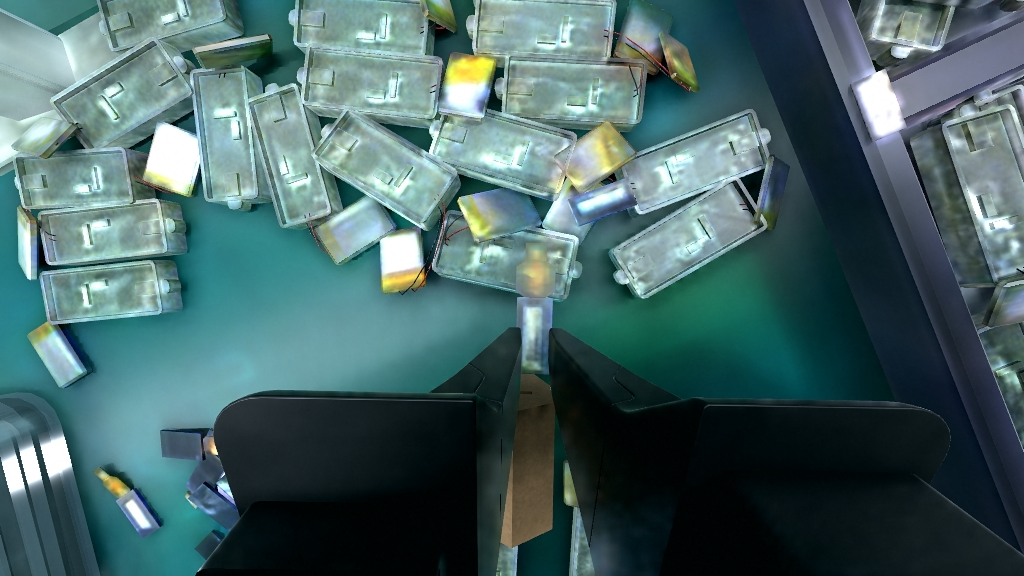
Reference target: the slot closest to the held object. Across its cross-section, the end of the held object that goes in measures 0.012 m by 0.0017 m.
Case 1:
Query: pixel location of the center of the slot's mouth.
[513, 392]

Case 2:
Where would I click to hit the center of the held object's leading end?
[533, 373]

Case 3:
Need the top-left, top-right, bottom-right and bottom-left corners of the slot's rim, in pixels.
[496, 390], [531, 391], [531, 394], [495, 393]

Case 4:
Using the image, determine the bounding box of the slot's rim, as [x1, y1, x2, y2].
[495, 390, 531, 394]

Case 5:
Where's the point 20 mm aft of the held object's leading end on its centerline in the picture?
[534, 314]

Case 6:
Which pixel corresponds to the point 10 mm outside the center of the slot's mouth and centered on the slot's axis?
[514, 365]

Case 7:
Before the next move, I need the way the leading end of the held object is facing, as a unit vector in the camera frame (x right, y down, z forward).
[-0.02, 1.00, 0.02]

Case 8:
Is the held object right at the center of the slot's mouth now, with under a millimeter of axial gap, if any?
no

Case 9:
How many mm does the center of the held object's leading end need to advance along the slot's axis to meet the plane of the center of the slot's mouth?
9.0 mm

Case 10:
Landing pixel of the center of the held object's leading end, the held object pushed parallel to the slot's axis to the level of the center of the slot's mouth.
[532, 399]

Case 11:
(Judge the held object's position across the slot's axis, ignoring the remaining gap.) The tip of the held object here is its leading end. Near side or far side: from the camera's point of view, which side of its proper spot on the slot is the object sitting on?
Near side

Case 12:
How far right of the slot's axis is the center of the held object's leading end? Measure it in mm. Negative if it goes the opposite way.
+6.6

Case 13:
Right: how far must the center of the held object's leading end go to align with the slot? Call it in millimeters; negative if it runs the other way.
-6.6

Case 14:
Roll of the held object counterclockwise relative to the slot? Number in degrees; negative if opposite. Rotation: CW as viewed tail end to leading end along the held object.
-6

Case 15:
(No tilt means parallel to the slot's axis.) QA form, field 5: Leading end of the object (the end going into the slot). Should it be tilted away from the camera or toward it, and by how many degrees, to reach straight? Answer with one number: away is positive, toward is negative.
2°
